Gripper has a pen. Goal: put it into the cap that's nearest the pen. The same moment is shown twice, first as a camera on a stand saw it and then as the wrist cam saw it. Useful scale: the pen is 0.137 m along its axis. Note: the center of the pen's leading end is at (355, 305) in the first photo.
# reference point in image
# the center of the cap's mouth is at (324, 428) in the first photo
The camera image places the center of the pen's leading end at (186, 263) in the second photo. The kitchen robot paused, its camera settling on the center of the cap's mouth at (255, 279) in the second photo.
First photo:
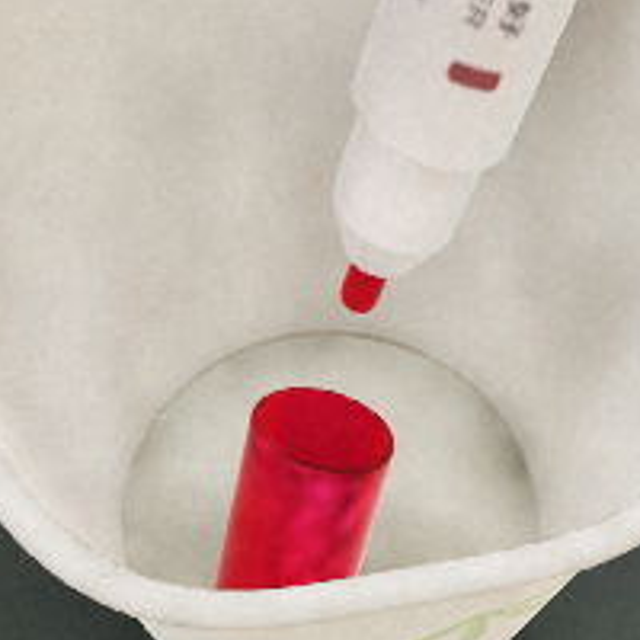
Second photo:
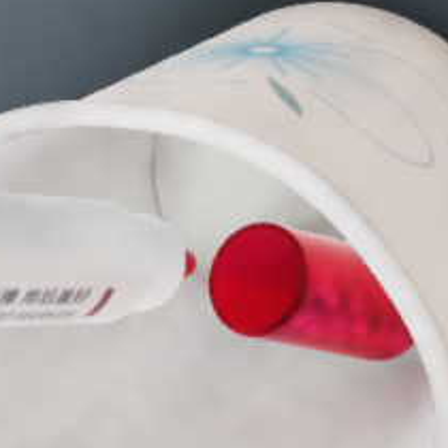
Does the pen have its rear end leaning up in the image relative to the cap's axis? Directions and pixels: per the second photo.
no
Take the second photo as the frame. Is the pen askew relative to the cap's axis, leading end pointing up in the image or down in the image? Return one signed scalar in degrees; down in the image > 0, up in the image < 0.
-5
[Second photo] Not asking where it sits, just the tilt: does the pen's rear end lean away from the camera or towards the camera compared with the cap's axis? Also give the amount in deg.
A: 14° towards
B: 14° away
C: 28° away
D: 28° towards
A
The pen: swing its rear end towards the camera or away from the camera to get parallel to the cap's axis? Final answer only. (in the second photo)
away
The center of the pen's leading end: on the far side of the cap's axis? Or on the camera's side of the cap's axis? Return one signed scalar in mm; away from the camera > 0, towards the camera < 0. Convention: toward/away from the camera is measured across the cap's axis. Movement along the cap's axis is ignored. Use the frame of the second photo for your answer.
0.2
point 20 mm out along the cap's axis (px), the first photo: (366, 263)
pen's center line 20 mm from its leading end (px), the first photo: (417, 150)
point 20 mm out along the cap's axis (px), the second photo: (163, 258)
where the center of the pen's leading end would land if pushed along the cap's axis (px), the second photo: (255, 278)
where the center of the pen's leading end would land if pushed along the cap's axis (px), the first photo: (323, 427)
